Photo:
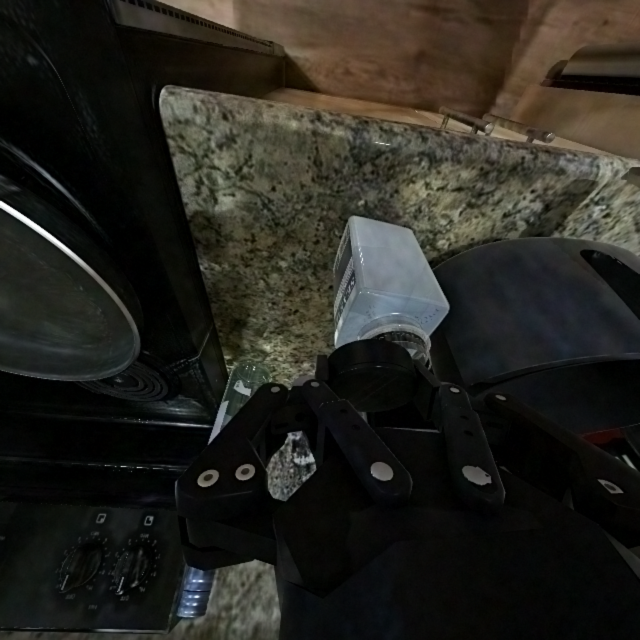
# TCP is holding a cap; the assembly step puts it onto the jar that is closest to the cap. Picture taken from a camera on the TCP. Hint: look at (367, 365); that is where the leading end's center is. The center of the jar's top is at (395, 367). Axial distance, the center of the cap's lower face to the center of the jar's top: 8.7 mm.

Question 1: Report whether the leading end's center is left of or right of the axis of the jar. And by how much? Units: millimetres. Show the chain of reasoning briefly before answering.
Leading end at (367, 365), jar at (395, 367)
Gap along the axis ≈ 8.7 mm
Pushed straight on, it lands at (366, 354)
Its miss has a component of 26.5 px left
Scale that way ≈ 1.48 px/mm
Offset = 26.5 / 1.48 = 17.9 mm
Final answer: 17.9 mm left
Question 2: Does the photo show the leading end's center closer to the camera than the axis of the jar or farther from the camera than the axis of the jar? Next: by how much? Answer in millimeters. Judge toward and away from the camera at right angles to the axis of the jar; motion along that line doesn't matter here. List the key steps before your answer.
Leading end at (367, 365), jar at (395, 367)
Gap along the axis ≈ 8.7 mm
Pushed straight on, it lands at (366, 354)
Its miss has a component of 16.9 px closer to the camera
Scale that way ≈ 0.83 px/mm
Offset = 16.9 / 0.83 = 20.4 mm
Final answer: 20.4 mm closer
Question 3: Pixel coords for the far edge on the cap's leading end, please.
(373, 386)
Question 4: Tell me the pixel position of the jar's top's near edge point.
(393, 347)
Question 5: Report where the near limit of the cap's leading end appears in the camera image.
(361, 339)
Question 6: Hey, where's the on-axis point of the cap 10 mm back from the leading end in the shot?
(369, 379)
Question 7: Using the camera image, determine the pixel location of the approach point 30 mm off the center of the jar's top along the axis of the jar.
(404, 408)
